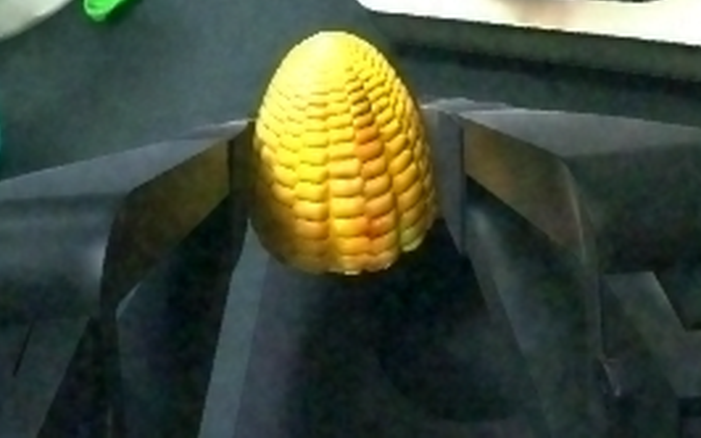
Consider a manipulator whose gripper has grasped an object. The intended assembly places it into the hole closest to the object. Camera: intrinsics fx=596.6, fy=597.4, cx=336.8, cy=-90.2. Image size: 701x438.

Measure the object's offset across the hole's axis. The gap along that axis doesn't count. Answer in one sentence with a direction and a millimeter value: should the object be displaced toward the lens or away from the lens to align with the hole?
It should be displaced 11.3 mm toward the lens.
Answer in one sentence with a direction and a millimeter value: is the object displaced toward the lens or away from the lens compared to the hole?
It is displaced 11.3 mm away from the lens.
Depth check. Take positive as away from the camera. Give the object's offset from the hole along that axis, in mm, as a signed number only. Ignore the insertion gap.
+11.3
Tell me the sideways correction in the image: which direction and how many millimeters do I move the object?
Right, 20.1 mm
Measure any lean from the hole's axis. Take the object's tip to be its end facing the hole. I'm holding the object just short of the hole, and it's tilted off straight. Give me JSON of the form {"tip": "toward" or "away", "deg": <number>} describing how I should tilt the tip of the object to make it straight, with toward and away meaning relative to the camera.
{"tip": "away", "deg": 9}
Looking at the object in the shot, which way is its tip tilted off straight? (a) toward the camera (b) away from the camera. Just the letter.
a
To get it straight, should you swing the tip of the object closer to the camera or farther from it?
farther
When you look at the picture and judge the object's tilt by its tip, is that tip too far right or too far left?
The tip is too far left.
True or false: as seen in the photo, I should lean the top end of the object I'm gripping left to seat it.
True
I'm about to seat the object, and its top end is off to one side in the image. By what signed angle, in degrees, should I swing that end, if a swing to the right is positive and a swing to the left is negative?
-8°
